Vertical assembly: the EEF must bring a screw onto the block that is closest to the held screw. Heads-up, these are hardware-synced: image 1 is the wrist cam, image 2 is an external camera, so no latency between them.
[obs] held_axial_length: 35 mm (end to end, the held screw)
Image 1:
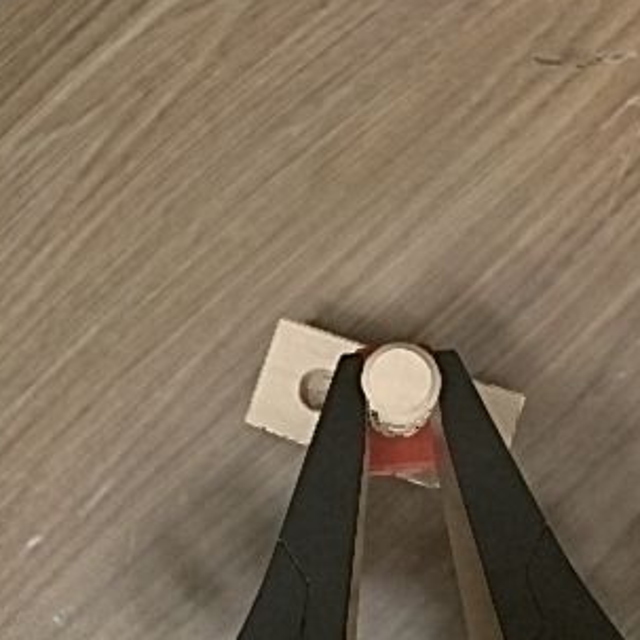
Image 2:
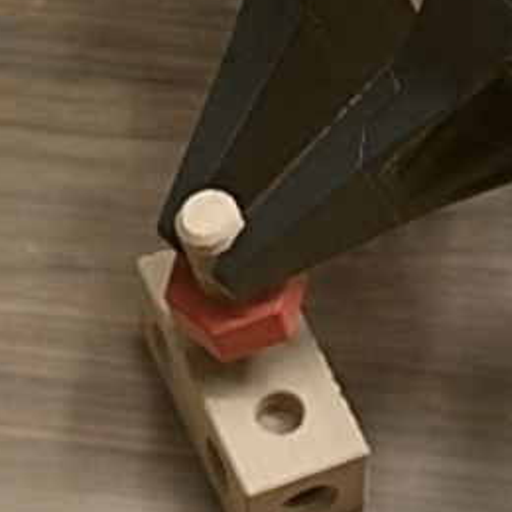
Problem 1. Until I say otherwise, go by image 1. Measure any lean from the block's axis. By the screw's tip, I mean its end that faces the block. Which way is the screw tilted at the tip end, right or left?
Left
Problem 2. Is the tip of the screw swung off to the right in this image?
No.
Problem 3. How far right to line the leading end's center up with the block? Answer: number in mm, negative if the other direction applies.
-4.1
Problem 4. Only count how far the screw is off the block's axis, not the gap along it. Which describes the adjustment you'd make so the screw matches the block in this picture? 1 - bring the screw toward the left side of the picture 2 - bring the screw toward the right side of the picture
1
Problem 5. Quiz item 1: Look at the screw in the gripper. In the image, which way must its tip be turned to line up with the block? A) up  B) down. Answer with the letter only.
A
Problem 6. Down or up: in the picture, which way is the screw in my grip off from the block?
down
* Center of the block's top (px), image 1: (381, 411)
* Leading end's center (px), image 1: (395, 416)
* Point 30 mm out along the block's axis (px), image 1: (364, 411)
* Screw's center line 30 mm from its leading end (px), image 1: (401, 384)
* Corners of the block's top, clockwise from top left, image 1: (279, 314), (526, 394), (491, 506), (242, 421)
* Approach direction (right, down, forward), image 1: [0.04, 0.29, 0.96]
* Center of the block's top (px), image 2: (250, 352)
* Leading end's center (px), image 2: (241, 303)
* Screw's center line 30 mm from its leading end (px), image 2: (210, 227)
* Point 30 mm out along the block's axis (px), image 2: (252, 273)
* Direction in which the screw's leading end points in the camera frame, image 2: [0.25, 0.45, 0.86]
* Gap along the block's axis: 12.8 mm
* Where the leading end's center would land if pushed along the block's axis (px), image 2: (241, 336)
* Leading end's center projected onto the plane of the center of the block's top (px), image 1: (400, 416)
